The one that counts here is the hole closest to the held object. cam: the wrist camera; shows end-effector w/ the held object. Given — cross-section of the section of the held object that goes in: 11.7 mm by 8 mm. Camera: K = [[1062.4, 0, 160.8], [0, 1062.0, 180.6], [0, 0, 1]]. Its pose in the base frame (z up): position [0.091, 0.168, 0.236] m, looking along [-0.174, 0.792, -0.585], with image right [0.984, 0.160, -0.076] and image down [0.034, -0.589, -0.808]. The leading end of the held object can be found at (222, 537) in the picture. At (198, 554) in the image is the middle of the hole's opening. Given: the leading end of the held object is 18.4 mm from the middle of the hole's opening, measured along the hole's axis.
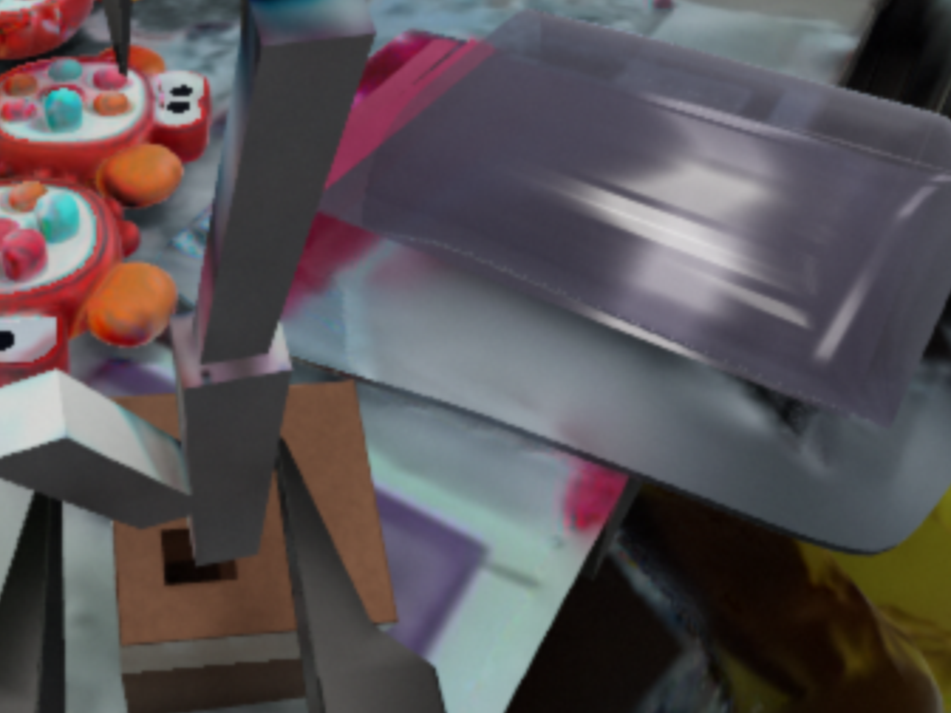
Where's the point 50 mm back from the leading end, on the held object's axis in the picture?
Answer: (232, 457)
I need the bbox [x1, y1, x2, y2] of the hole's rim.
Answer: [160, 524, 237, 585]
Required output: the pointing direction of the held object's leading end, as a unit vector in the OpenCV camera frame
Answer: [0.02, 0.51, 0.86]
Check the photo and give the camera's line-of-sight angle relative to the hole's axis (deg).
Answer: 11.4°
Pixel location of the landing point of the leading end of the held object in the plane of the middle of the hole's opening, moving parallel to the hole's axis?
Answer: (214, 557)
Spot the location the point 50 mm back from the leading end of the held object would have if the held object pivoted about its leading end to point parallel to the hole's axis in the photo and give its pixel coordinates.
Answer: (252, 459)
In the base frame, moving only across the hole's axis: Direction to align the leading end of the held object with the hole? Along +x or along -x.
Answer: -x
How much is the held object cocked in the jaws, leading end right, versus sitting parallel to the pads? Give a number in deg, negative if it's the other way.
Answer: -2.4
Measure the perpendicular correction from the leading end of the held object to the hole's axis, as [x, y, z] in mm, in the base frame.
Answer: [-3.0, 0.0, 0.6]
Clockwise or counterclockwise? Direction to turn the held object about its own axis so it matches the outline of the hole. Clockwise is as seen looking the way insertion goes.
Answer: Clockwise
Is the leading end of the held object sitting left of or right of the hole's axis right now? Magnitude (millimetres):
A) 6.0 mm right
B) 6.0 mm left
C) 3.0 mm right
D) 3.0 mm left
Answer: C
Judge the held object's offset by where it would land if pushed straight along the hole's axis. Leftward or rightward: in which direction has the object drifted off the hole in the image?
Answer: Rightward
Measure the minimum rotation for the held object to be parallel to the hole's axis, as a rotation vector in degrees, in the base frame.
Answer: [0, 3, 1]
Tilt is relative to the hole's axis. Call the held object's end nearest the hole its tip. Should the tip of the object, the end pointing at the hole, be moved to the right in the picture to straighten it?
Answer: No
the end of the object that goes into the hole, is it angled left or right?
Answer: right
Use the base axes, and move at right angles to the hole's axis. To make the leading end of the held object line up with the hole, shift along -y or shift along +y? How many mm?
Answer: 0.0 mm
